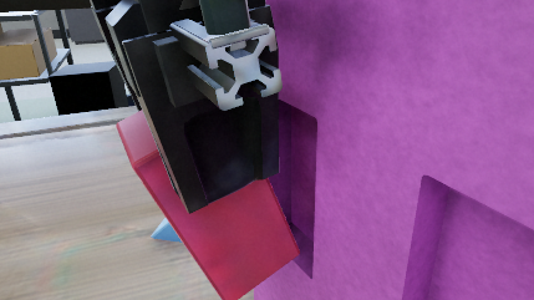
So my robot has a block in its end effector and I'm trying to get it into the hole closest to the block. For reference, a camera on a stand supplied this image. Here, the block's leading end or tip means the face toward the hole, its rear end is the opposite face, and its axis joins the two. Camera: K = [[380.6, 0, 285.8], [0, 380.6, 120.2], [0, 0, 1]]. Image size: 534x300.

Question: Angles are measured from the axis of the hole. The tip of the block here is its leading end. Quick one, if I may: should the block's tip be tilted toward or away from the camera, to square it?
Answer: Away

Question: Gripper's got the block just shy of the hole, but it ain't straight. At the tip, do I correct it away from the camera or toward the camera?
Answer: Away

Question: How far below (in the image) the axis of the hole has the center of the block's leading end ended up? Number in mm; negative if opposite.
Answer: -9.4

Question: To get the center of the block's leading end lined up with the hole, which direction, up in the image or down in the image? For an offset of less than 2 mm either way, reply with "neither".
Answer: down

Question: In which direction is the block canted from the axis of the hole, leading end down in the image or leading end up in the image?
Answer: up

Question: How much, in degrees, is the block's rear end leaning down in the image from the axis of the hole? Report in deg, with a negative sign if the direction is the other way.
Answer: 12

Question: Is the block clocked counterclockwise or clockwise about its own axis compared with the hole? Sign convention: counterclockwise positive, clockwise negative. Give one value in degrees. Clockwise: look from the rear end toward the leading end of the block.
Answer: 1
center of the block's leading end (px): (253, 168)
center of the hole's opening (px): (287, 186)
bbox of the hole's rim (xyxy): [262, 90, 317, 280]
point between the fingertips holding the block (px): (206, 161)
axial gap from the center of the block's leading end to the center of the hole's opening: 11.1 mm
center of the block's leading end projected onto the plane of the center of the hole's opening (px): (281, 159)
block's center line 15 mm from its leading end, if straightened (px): (211, 183)
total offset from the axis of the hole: 9.8 mm
